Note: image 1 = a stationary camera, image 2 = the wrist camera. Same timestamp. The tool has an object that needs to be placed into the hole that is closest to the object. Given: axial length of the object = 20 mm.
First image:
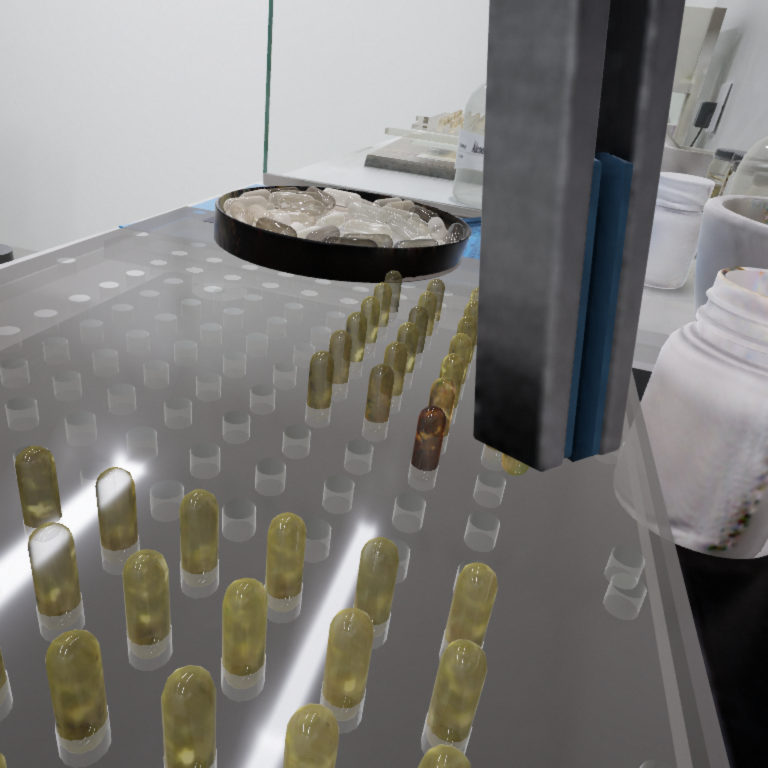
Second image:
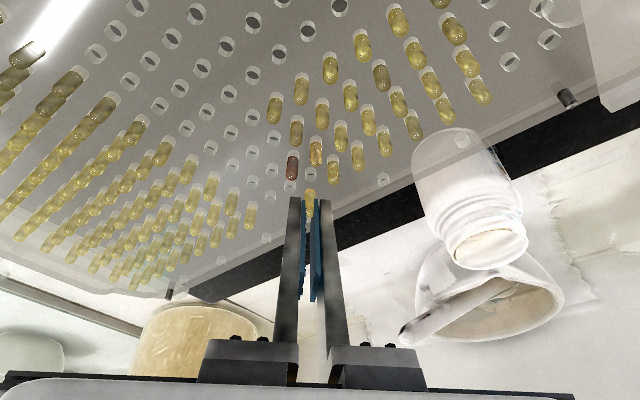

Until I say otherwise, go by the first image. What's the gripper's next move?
Shift the object 4.1 mm left and 3.0 mm away from the camera. Then push it straight in.
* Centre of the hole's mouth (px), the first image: x=491, y=479
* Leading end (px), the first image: x=512, y=473
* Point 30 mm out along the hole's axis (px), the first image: x=520, y=357
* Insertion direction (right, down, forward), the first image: [-0.12, 0.89, 0.45]
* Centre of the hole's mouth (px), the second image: x=310, y=177
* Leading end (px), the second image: x=310, y=189
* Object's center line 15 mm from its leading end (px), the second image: x=309, y=209
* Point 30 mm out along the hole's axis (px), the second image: x=309, y=218
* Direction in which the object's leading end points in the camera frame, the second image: [0.00, -0.72, 0.70]
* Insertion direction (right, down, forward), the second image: [0.00, -0.72, 0.69]
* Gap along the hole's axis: 4.7 mm
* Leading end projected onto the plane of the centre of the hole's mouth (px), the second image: x=310, y=184
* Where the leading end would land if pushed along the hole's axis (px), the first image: x=508, y=491
